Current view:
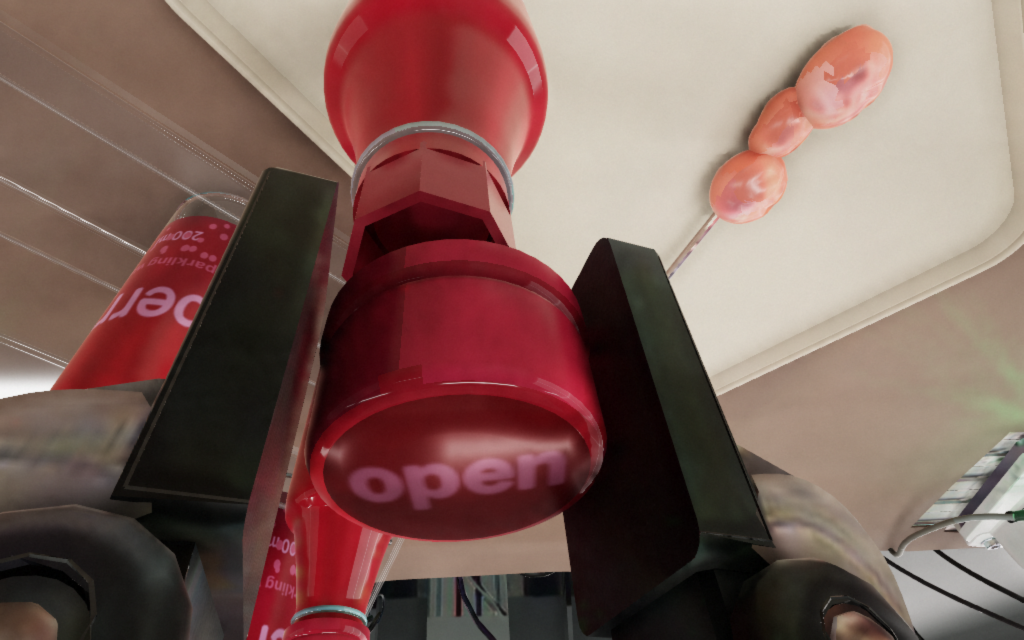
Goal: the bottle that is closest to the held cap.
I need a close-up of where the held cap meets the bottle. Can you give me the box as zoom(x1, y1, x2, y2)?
zoom(250, 100, 700, 550)
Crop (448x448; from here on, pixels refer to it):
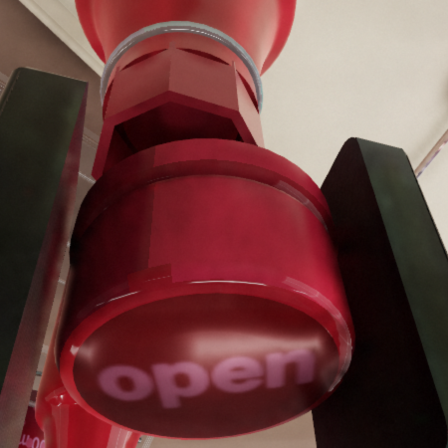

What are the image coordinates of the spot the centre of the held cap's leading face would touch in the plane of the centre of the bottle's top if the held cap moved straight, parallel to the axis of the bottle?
(205, 160)

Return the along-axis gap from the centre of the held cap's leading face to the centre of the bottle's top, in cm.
1.63 cm

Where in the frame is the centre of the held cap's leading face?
(206, 243)

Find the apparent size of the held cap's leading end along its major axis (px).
257 px

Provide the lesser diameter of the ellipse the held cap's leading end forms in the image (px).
181 px

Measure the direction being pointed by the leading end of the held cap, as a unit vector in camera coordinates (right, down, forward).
[-0.09, -0.68, 0.73]

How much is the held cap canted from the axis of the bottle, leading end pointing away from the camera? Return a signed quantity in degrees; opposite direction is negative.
-1

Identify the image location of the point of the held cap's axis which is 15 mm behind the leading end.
(209, 355)

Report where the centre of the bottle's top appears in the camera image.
(179, 168)

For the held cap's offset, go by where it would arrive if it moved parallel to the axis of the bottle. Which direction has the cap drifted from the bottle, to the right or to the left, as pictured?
It has drifted to the right.

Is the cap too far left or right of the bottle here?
right

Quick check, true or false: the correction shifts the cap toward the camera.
False

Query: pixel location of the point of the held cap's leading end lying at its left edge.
(75, 242)

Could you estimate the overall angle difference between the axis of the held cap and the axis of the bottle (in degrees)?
1 deg
